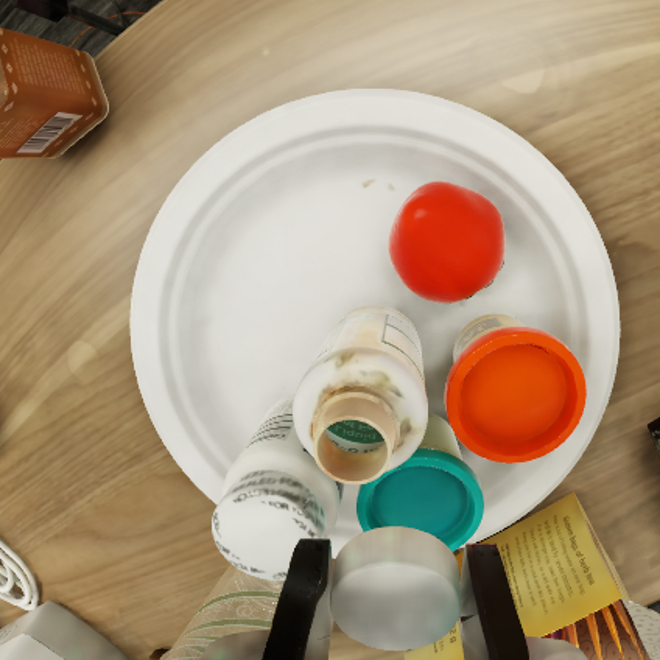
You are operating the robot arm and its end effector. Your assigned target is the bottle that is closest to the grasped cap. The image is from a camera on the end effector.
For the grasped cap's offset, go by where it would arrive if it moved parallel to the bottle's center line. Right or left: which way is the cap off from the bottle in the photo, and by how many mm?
Right, 14.1 mm
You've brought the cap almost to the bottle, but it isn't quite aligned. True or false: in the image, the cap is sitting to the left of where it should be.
False
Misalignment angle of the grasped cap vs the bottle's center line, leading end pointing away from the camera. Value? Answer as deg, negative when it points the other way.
1
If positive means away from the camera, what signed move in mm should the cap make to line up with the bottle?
-8.8 mm
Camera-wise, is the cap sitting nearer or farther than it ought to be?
farther
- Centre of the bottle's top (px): (351, 452)
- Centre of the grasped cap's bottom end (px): (396, 574)
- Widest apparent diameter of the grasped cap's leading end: 125 px
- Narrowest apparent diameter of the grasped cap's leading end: 90 px
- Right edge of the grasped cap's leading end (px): (457, 580)
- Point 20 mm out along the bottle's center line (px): (342, 494)
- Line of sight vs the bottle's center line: 30 deg
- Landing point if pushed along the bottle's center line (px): (399, 485)
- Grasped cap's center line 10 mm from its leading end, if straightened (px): (395, 608)
